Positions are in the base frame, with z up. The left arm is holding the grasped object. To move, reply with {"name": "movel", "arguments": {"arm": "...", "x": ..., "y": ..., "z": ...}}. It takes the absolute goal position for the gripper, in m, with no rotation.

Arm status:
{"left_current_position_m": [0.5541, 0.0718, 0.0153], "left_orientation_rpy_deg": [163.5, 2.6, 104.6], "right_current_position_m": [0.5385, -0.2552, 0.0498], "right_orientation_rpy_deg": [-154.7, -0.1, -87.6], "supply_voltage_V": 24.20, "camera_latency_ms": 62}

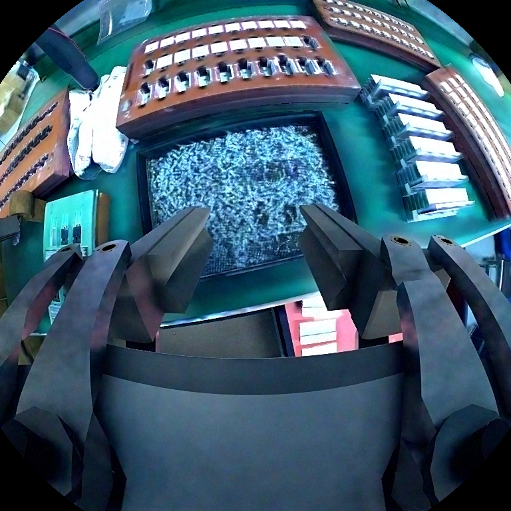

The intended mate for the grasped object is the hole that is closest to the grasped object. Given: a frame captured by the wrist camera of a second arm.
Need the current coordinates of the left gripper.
[0.5541, 0.0718, 0.0153]
